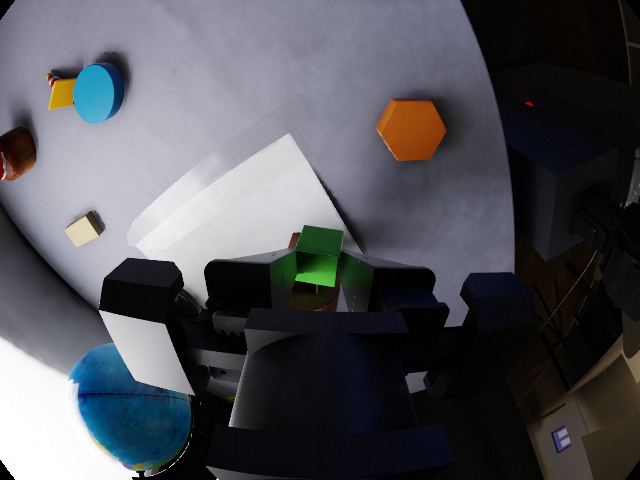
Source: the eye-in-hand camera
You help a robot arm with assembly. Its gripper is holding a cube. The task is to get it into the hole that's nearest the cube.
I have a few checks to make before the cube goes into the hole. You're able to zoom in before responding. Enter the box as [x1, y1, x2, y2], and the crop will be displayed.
[230, 210, 390, 370]
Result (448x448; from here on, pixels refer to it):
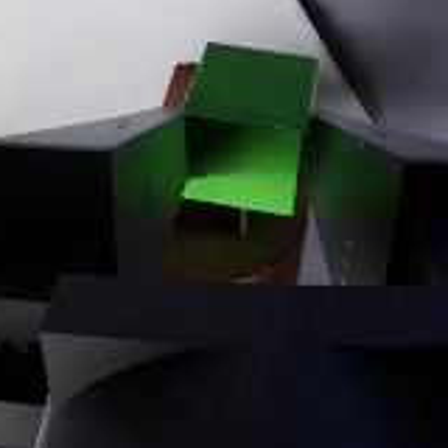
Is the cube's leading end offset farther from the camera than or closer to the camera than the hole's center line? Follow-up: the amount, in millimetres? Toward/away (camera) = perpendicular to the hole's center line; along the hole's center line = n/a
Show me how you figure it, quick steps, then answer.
Leading end at (247, 168), hole at (188, 190)
Gap along the axis ≈ 12.4 mm
Pushed straight in, it lands at (244, 203)
Its miss has a component of 11.7 px closer to the camera
Scale that way ≈ 2.77 px/mm
Offset = 11.7 / 2.77 = 4.2 mm
Final answer: Closer, 4.2 mm
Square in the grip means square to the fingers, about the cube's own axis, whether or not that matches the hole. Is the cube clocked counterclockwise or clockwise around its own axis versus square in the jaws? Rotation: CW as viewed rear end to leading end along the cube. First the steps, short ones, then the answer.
Across its leading end, its midline runs from (193, 159) to (301, 176)
Square in the fingers, that would run from (192, 165) to (301, 170)
So it's rolled about 10° clockwise
Final answer: Clockwise
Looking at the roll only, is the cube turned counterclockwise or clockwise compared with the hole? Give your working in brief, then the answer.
Across its leading end, its midline runs from (193, 159) to (301, 176)
Matched to the hole, that would run from (192, 166) to (301, 169)
So it's rolled about 11° clockwise
Final answer: Clockwise
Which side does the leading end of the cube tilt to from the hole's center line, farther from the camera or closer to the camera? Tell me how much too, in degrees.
Farther, 2°
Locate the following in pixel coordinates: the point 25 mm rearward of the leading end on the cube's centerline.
(252, 89)
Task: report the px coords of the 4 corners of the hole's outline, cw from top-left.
(137, 151), (243, 154), (245, 233), (126, 229)
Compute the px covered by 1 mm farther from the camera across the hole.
2.7
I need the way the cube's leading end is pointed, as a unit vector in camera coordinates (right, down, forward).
[-0.05, 0.77, 0.63]
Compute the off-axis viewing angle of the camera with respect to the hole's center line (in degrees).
45°
